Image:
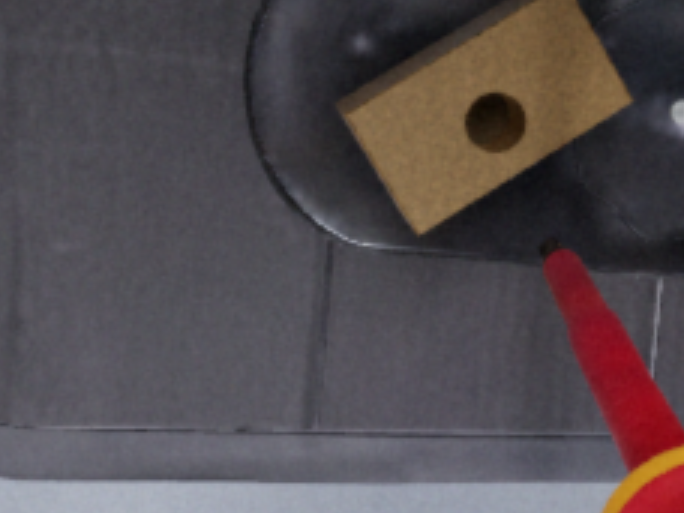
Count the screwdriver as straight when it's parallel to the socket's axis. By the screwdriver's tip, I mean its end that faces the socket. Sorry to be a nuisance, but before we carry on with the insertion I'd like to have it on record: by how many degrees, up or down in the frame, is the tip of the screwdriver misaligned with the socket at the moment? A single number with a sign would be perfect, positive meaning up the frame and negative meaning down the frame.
+8°

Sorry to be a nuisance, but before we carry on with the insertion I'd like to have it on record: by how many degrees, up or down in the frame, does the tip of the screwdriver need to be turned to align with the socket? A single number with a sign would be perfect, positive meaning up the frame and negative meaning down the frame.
-8°

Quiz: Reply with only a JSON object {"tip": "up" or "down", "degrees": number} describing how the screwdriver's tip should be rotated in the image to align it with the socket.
{"tip": "down", "degrees": 8}

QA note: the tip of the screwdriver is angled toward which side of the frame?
Right

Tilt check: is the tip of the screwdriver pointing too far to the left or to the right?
right

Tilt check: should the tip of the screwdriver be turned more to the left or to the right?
left

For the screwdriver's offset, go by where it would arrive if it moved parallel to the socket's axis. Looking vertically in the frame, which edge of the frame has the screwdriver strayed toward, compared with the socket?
The bottom edge

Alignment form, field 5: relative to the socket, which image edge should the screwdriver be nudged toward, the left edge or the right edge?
Left edge

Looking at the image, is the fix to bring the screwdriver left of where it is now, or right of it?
The fix is to bring it left.

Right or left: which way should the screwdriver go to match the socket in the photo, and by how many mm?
Left, 10 mm
